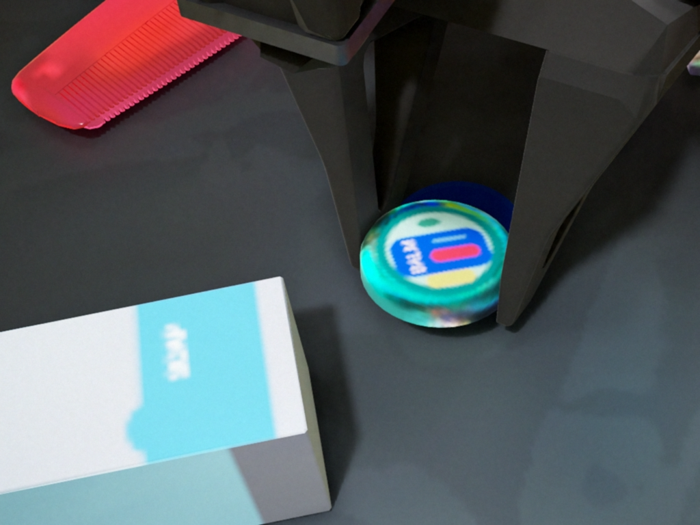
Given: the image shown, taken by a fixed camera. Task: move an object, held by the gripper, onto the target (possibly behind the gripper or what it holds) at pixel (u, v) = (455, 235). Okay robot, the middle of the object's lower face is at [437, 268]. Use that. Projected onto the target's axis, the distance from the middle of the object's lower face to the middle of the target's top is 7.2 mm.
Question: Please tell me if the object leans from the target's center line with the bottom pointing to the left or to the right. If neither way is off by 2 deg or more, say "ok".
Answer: left
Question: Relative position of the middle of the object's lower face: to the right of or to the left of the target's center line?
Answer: left
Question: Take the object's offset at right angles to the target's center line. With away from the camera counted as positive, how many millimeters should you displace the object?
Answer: 14.8 mm
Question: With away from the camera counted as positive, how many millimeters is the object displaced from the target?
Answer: -14.8 mm
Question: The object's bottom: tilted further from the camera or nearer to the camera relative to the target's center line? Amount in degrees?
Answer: 10 deg nearer
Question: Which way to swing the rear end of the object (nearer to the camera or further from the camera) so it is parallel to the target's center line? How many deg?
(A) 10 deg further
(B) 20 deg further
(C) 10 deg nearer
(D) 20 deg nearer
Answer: C
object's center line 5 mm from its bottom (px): [438, 253]
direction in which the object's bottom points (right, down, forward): [0.01, 0.70, 0.71]
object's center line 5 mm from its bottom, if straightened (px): [436, 256]
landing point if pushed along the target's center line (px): [438, 285]
